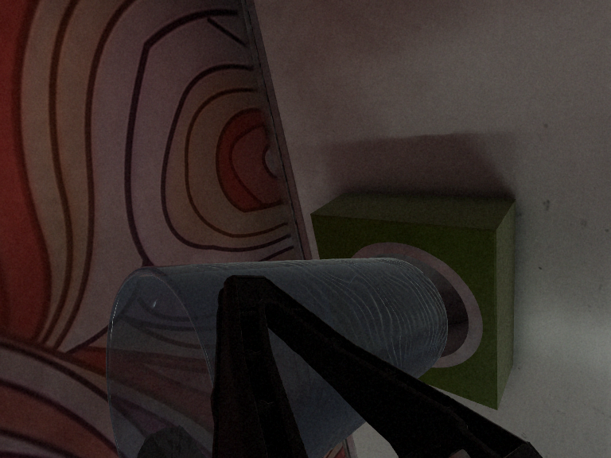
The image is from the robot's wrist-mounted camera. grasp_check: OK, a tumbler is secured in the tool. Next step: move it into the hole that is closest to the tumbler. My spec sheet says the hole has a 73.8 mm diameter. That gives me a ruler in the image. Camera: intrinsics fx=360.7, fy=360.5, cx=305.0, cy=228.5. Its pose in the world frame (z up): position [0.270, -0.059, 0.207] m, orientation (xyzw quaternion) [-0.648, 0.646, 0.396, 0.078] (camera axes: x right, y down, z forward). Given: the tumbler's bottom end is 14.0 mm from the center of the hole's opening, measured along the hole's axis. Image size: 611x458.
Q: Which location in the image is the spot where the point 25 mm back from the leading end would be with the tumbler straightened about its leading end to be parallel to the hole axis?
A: (370, 342)
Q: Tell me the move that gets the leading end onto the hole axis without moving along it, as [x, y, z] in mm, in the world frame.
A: [-3.2, -1.7, 0.0]
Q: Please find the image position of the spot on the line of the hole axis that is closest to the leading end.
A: (394, 320)
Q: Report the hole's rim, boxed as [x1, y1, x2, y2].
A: [352, 253, 468, 358]
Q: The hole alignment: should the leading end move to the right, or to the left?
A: right
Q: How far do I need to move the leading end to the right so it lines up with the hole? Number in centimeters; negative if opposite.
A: 0.3
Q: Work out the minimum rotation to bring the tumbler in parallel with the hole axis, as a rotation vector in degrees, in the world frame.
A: [6, -23, 0]
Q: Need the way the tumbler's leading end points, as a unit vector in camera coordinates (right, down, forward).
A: [0.69, -0.02, 0.72]
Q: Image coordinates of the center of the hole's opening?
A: (404, 307)
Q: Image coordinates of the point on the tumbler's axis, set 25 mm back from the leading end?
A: (367, 324)
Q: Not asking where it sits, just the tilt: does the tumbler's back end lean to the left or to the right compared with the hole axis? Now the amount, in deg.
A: left, 16°
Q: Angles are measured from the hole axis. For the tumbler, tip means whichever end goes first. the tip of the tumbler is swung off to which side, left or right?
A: right
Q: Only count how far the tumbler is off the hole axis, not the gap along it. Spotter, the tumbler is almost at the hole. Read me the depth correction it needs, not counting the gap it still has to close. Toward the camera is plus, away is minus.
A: -2 mm
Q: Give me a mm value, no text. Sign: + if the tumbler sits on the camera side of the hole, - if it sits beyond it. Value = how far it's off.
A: 2
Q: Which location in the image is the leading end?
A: (391, 315)
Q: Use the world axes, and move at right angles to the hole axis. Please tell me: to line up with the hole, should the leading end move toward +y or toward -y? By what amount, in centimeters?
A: -y, 0.2 cm
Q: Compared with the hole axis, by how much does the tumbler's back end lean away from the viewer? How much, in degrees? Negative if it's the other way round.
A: -17
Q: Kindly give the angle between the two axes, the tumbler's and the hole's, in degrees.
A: 23°
